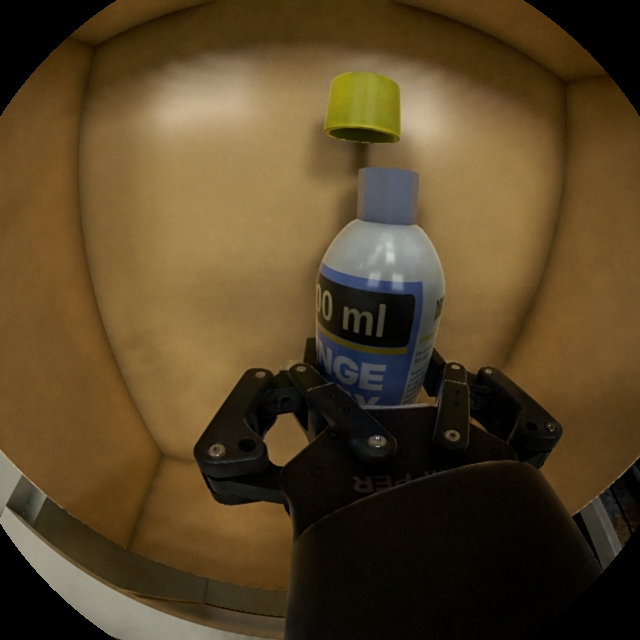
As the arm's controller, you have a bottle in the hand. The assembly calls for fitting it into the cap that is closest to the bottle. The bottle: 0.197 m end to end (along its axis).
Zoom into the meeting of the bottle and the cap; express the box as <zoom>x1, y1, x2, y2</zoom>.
<zoom>250, 110, 580, 440</zoom>
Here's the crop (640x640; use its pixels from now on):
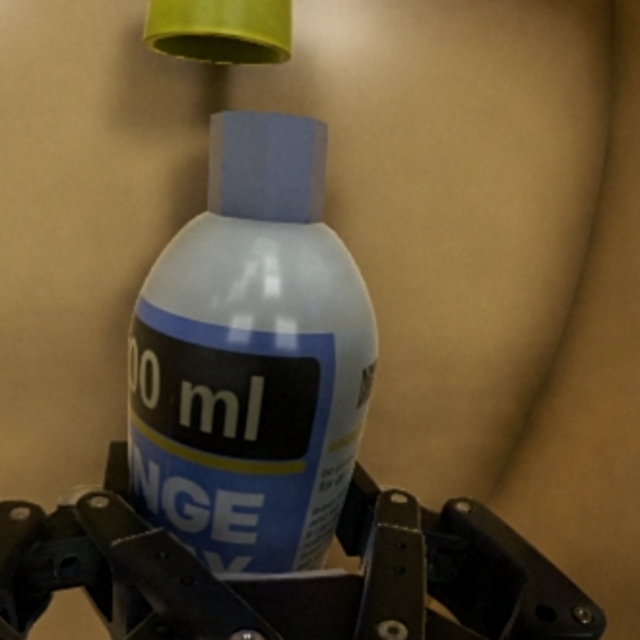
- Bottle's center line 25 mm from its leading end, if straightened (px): (258, 217)
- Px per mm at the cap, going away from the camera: 0.9
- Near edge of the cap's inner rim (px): (214, 35)
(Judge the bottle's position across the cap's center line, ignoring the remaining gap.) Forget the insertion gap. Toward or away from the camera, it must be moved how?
Toward the camera
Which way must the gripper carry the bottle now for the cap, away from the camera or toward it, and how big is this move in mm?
Toward the camera, 6 mm.
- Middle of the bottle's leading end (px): (269, 118)
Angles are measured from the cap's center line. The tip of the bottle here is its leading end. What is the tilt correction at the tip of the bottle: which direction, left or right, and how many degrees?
Right, 4°
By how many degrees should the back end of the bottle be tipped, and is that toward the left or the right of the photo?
4°, toward the left.
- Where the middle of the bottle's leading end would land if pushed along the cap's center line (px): (274, 61)
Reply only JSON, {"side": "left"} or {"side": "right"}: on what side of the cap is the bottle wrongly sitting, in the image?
{"side": "right"}
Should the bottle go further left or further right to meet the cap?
left
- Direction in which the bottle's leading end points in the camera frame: [0.01, -0.89, -0.46]
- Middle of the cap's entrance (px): (217, 50)
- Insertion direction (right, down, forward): [0.07, -0.87, -0.48]
